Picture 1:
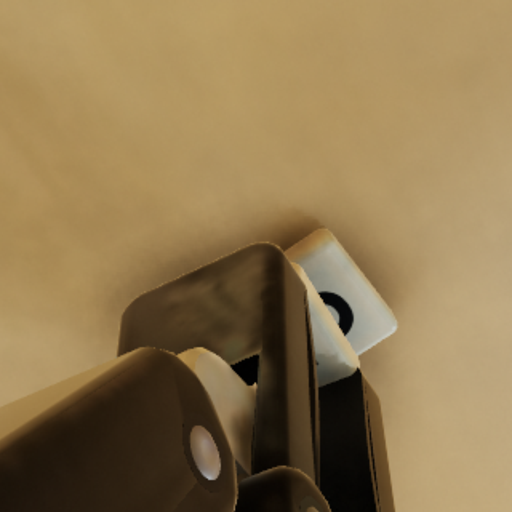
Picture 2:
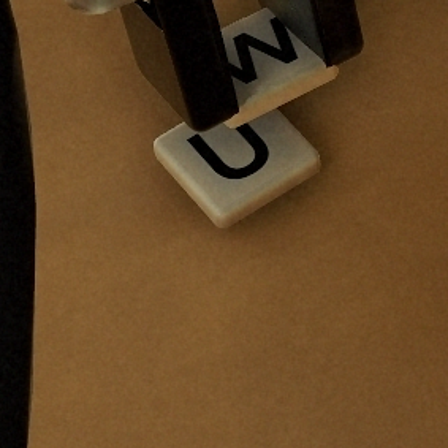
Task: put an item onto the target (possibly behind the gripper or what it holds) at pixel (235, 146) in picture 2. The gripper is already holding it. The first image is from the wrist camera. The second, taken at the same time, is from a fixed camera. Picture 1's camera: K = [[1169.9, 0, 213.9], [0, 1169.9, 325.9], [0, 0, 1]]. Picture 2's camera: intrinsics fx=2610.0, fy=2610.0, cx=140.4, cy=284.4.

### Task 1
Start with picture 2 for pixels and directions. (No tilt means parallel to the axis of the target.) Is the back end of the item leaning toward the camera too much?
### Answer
No
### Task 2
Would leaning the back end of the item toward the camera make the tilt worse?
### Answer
No
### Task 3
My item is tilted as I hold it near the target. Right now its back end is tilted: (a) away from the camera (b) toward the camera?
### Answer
a
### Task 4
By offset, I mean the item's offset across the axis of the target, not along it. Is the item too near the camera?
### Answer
No
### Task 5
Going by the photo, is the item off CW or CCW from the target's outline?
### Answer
It's off 5.7° CW.
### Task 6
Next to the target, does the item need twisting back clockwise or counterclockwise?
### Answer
counterclockwise
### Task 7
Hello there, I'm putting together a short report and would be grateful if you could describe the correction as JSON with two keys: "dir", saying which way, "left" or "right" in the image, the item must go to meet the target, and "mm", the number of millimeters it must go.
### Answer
{"dir": "left", "mm": 5}
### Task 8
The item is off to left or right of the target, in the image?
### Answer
Right
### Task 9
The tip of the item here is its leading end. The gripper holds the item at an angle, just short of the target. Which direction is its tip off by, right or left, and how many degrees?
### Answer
Right, 6.0 degrees
